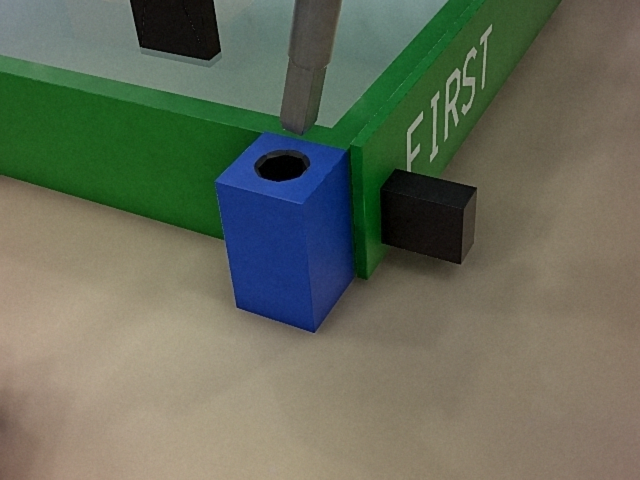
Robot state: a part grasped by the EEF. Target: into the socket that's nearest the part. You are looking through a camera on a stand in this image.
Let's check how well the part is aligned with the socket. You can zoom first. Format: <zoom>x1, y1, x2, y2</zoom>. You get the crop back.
<zoom>150, 0, 380, 230</zoom>
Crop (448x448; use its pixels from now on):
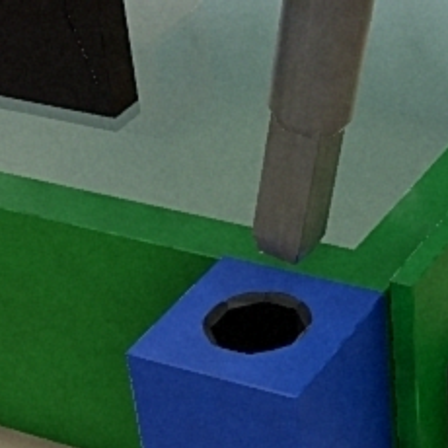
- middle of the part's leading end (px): (285,251)
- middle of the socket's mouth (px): (257,321)
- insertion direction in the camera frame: [0.06, 0.77, 0.63]
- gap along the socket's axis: 9.4 mm
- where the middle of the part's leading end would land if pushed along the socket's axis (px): (290,306)
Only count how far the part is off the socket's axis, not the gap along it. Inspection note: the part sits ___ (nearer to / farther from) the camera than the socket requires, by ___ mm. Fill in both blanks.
Farther from, 3.1 mm
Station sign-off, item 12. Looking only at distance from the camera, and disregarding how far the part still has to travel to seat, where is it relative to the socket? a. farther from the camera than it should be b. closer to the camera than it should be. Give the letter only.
a
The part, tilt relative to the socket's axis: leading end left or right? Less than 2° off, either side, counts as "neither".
left
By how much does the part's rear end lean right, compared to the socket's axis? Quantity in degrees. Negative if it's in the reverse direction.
+13
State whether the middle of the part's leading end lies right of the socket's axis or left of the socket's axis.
right
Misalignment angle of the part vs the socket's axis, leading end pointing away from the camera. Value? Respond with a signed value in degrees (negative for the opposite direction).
-2
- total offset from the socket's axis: 6.0 mm
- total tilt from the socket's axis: 14°
